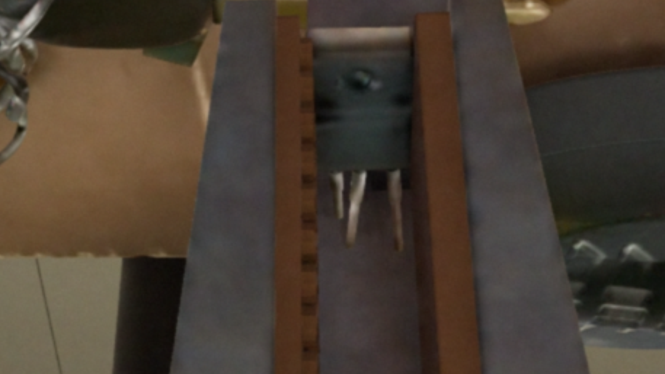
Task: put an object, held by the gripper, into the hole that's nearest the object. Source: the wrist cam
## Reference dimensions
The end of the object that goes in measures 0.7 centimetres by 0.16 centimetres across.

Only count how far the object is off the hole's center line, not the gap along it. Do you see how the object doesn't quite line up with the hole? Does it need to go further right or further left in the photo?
It needs to go further right.

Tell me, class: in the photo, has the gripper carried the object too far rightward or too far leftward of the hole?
It has carried it too far leftward.

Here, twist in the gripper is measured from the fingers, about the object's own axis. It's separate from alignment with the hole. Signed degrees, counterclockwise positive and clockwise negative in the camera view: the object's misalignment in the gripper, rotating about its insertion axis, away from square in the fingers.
-3°

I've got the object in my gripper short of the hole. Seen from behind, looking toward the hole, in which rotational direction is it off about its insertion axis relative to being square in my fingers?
Clockwise

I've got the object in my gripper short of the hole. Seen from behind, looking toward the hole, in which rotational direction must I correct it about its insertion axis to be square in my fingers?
Counter-clockwise

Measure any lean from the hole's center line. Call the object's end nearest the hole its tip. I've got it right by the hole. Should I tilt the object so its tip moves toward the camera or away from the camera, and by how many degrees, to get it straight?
Tip away from the camera, 4°

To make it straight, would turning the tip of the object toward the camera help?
No

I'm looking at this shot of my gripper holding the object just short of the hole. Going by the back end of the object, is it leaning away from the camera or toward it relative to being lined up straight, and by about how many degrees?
Away from the camera, 4°

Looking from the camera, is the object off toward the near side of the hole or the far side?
Near side

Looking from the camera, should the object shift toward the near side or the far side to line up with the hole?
Far side

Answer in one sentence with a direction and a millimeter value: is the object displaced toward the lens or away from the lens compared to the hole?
It is displaced 9.2 mm toward the lens.

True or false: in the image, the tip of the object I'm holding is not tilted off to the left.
False
